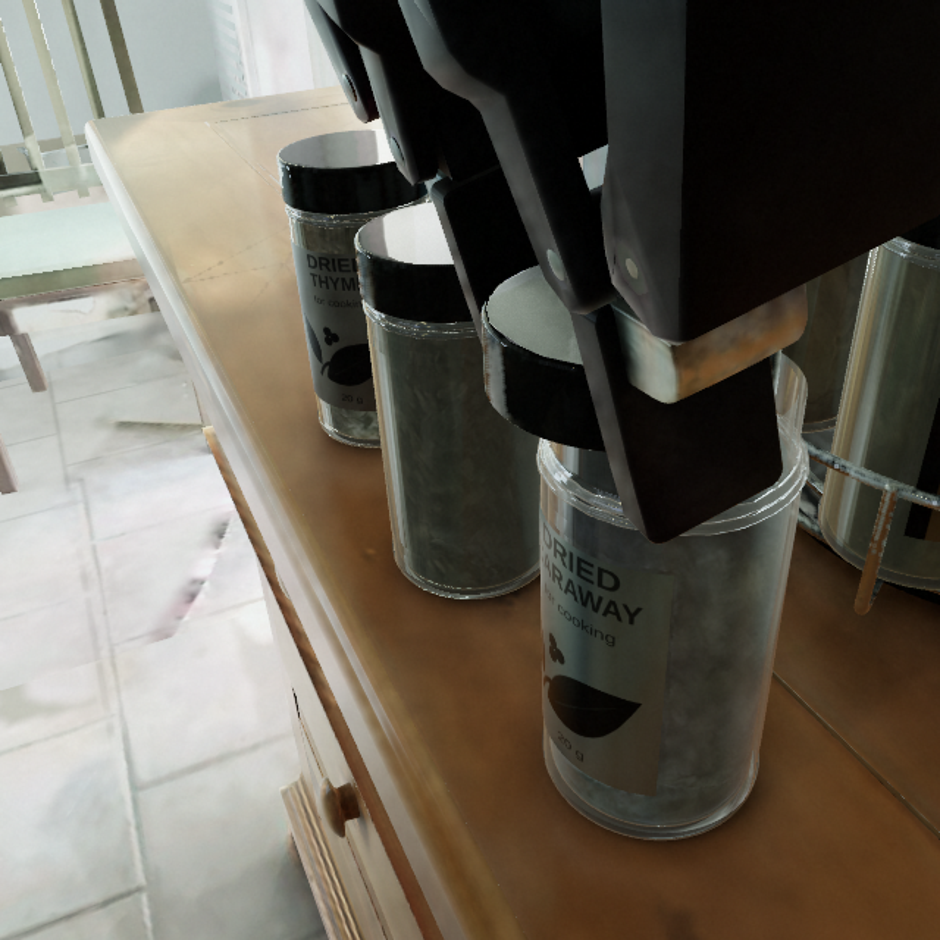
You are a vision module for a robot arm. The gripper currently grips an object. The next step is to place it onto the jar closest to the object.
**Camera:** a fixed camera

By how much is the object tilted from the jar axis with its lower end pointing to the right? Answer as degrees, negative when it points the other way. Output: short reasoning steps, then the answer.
Lower end at x=627, y=378
10 mm back along its center line: x=629, y=318
If it were straight, that would be at x=629, y=318
The difference has a component of 0.5 px to the left
At about 6.81 px/mm, that's 0.5 / 6.81 = 0.1 mm
Its top leans asin(0.1 / 10) = 1° that way, so its lower end points to the right
Answer: 1

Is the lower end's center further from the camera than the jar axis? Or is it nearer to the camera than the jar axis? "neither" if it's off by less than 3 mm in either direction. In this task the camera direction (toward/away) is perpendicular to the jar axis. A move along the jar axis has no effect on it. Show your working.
Lower end at x=627, y=378, jar at x=674, y=377
Gap along the axis ≈ 1.8 mm
Pushed straight on, it lands at x=627, y=389
Its miss has a component of 13.0 px nearer to the camera
Scale that way ≈ 2.98 px/mm
Offset = 13.0 / 2.98 = 4.4 mm
Answer: Nearer

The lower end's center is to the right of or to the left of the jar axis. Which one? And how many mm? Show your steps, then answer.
Lower end at x=627, y=378, jar at x=674, y=377
Gap along the axis ≈ 1.8 mm
Pushed straight on, it lands at x=627, y=389
Its miss has a component of 47.1 px to the left
Scale that way ≈ 6.5 px/mm
Offset = 47.1 / 6.5 = 7.2 mm
Answer: 7.2 mm left
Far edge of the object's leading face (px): x=633, y=319
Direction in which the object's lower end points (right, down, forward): [0.06, 0.84, 0.54]
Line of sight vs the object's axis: 62 deg
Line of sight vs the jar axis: 63 deg
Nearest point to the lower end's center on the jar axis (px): x=675, y=367
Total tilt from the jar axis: 0 deg
